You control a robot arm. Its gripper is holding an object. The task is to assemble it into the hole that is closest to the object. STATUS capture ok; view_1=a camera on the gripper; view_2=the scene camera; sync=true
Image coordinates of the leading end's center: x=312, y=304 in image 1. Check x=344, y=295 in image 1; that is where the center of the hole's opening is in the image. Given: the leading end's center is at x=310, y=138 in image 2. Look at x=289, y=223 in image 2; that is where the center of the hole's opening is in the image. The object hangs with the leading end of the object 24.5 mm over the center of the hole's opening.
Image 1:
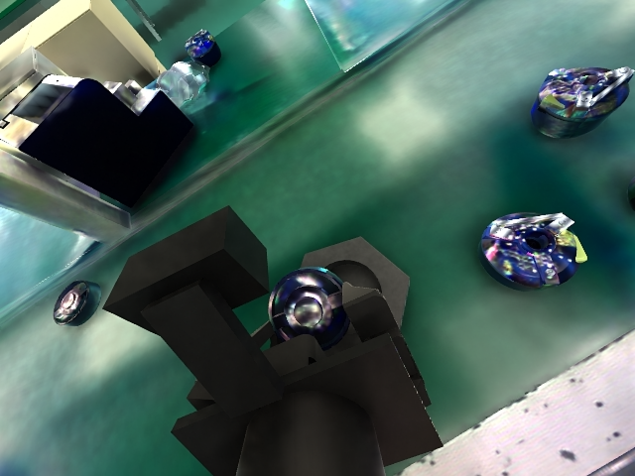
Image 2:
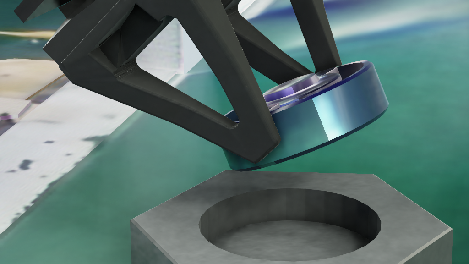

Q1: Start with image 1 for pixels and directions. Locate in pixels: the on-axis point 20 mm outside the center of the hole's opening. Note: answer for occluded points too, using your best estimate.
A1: x=339, y=290

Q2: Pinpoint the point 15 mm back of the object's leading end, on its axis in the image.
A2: x=309, y=309

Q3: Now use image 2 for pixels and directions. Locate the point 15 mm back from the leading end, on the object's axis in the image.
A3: x=295, y=102

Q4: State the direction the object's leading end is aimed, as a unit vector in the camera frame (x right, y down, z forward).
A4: [0.38, 0.92, 0.13]

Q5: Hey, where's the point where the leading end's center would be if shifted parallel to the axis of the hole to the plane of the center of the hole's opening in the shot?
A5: x=310, y=198

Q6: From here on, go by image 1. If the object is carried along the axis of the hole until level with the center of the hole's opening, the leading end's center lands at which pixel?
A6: x=321, y=309

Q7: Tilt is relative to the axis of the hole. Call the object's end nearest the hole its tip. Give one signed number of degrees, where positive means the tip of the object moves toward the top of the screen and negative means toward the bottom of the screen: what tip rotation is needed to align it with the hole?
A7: -23

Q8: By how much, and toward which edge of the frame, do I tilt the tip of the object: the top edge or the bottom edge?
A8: 23° toward the bottom edge

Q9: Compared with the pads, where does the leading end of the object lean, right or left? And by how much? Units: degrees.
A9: 0°

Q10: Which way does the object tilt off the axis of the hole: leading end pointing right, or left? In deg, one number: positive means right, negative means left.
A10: -7

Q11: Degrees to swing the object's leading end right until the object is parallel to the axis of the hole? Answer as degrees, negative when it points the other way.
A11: +7

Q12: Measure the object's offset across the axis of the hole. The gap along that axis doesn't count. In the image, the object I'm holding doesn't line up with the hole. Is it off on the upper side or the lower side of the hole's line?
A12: lower
